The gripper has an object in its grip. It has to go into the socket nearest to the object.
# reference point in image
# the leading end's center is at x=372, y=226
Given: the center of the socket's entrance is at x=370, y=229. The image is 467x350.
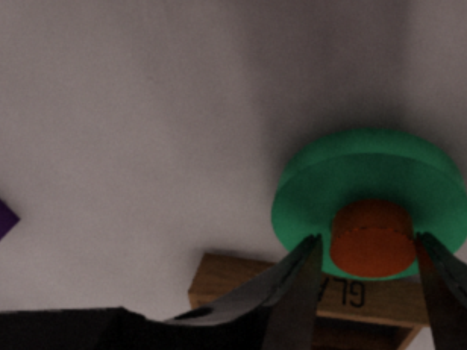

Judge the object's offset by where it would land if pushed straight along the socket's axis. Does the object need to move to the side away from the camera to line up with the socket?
Yes
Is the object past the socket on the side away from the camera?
No
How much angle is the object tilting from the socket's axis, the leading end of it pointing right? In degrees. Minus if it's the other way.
-1
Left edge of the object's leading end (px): x=332, y=226
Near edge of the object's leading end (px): x=372, y=198
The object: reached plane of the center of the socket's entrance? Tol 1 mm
Yes
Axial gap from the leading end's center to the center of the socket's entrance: 0.7 mm
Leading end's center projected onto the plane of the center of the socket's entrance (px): x=372, y=224
